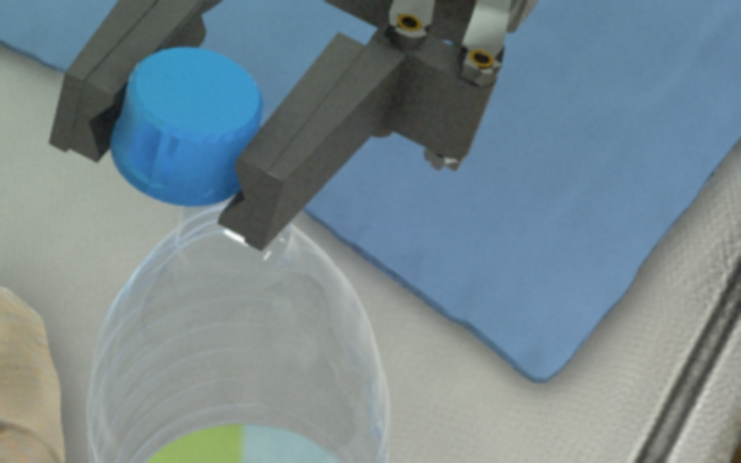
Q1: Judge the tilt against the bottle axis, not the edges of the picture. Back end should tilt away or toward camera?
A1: toward
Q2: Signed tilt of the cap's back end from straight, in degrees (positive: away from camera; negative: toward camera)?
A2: +15°
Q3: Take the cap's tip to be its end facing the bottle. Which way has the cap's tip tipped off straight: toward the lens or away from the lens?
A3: Toward the lens, by 15°.
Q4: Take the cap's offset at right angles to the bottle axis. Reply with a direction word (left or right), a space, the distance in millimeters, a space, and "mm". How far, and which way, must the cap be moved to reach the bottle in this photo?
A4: right 11.8 mm
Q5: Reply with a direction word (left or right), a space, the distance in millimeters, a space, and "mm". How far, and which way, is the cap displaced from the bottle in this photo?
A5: left 11.8 mm
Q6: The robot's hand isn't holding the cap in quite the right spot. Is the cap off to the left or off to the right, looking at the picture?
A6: It's off to the left.
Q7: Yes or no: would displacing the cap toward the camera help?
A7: Yes
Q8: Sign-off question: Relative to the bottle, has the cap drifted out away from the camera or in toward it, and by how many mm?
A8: Out away from the camera, 14.3 mm
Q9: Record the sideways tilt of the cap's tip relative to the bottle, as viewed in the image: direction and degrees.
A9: Left, 12°
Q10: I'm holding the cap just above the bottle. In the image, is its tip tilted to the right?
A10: No
